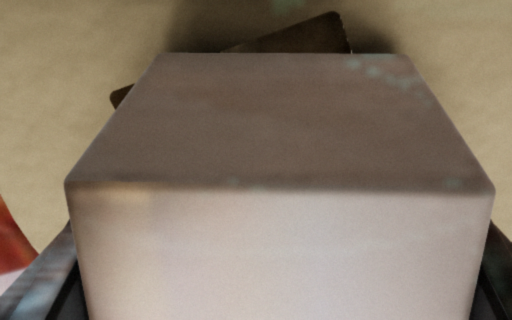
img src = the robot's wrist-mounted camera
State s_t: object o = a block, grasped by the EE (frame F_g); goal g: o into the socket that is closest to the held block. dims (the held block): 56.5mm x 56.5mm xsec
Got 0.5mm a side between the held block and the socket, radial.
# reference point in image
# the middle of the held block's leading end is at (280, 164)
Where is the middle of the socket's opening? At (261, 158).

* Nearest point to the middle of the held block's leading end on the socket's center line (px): (261, 164)
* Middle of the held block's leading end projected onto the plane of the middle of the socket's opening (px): (280, 158)

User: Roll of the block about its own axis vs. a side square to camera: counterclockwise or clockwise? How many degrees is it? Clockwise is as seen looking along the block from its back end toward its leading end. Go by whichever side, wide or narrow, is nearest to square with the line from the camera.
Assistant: Counterclockwise, 1°

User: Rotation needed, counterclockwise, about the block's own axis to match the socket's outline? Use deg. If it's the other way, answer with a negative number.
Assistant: 21

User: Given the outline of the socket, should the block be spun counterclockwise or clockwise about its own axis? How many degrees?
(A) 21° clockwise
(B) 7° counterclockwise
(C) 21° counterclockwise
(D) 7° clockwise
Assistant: C
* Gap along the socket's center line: 3.4 mm

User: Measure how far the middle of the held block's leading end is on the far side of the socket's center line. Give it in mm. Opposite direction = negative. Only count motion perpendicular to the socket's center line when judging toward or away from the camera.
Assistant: -0.3
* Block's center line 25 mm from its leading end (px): (278, 221)

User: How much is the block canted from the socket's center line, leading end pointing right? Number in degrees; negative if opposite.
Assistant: 0

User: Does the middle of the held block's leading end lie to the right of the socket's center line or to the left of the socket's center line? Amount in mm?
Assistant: Right, 4.7 mm

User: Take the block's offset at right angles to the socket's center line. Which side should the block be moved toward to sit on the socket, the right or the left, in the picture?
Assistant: left
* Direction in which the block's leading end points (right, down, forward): [0.05, -0.46, 0.89]
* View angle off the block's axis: 28°
